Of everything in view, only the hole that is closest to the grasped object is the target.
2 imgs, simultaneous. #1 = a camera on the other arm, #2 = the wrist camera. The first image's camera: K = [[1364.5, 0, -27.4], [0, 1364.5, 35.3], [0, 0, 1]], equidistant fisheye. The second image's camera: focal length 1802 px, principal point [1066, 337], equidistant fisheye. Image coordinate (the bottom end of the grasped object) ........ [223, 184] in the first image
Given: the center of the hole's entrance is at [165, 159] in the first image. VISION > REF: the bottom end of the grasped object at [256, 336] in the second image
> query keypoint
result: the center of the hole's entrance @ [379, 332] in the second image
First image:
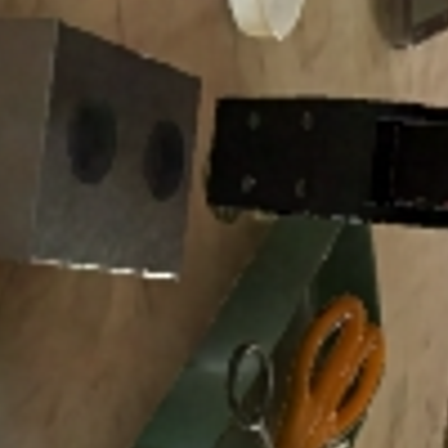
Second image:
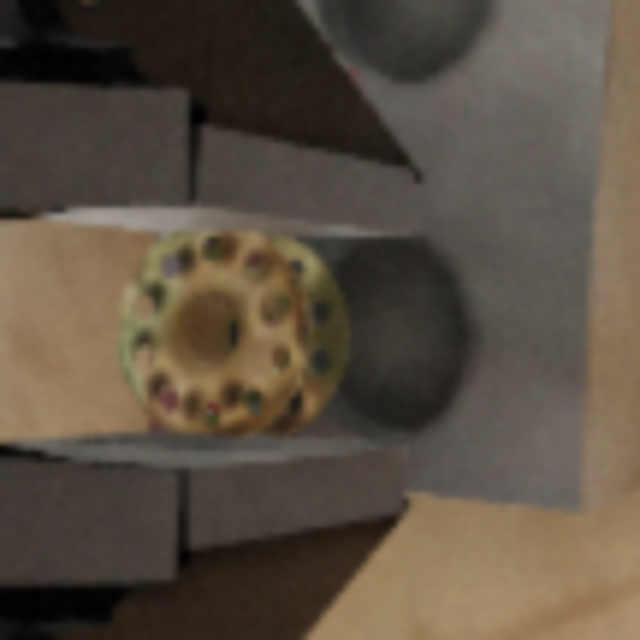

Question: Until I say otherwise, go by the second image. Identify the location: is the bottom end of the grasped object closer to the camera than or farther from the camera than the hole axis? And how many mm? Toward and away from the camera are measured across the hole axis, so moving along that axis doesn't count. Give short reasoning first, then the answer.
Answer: The second image: leading end at [256, 336], hole at [379, 332]
The first image: leading end at [223, 184], hole at [165, 159]
Let g be the gap along the axis, d the offset away from the second image's camera, and s the offset downward in the second image
s ≈ -1.0 mm
In the second image it looks 12.5 mm out along the axis: 0.46 g + 0.89 d + 0.01 s = 12.5
In the first image it looks 15.0 mm out along the axis: 0.89 g + 0.04 d + 0.46 s = 15.0
Solving: g = 17.1 mm, d = 5.2 mm
Final answer: 5.2 mm farther
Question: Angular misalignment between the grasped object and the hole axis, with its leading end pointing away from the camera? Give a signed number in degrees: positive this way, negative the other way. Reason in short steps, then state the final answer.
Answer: If it were straight, the grasped object would be seen about 31° from end-on
It's seen about 22° from end-on
Its rear end leans 31 - 22 = 9° closer to the camera, so its leading end points farther from the camera
Final answer: 9
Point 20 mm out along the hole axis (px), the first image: [235, 163]
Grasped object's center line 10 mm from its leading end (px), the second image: [217, 336]
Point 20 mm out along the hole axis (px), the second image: [288, 343]
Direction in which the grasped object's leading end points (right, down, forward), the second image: [-0.06, 0.00, 1.00]
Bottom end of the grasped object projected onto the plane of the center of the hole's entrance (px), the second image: [336, 327]
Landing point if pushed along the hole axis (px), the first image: [162, 180]
